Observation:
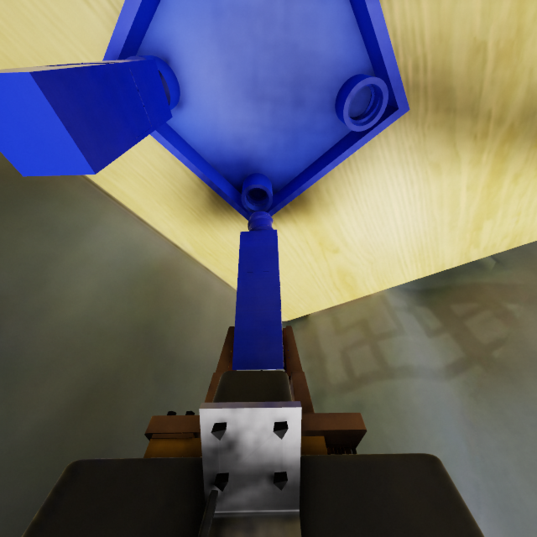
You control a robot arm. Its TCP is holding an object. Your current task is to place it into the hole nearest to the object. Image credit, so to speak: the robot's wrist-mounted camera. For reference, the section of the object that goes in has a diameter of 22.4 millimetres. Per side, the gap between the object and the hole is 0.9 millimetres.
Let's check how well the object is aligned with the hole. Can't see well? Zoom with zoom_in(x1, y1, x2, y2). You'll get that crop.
zoom_in(200, 150, 360, 310)
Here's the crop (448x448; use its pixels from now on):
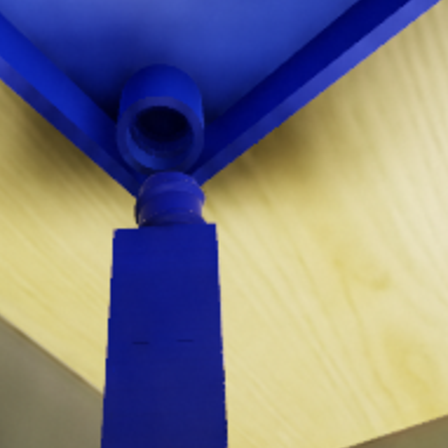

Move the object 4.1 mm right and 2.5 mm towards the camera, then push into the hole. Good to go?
No. That move goes the wrong way. Swing the object's tail end 15 deg towards the camera, pivoting on its leading end. Shift the object 4.1 mm left and 2.5 mm towards the camera. Then slide it straight in.
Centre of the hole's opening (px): [160, 139]
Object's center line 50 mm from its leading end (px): [171, 328]
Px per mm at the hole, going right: 2.8
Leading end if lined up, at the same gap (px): [158, 185]
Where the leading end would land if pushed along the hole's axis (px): [171, 145]
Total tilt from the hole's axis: 15 deg
